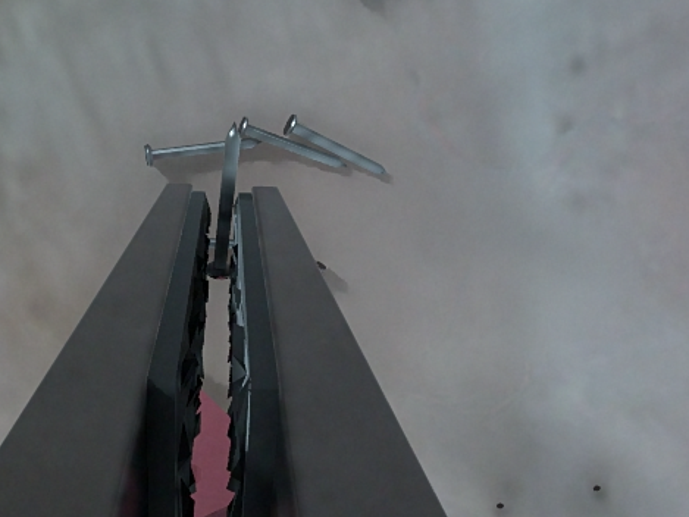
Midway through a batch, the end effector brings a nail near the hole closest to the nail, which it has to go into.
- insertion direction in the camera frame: [0.01, 0.93, 0.36]
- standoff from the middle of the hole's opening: 31.4 mm
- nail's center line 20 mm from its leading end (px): (231, 149)
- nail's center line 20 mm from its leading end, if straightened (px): (216, 143)
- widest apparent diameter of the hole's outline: 35 px
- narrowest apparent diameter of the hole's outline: 24 px
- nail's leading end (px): (219, 272)
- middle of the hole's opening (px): (185, 475)
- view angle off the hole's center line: 49 degrees

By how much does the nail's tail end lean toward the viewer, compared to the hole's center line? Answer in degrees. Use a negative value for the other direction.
11

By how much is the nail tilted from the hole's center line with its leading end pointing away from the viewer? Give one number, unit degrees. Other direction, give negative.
11
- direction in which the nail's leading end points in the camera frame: [-0.10, 0.85, 0.53]
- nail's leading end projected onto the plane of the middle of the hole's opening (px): (222, 437)
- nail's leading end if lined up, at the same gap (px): (176, 296)

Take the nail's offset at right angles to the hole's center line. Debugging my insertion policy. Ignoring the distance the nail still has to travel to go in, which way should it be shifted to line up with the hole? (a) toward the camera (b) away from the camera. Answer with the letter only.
a

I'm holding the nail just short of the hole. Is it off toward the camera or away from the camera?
It's off away from the camera.
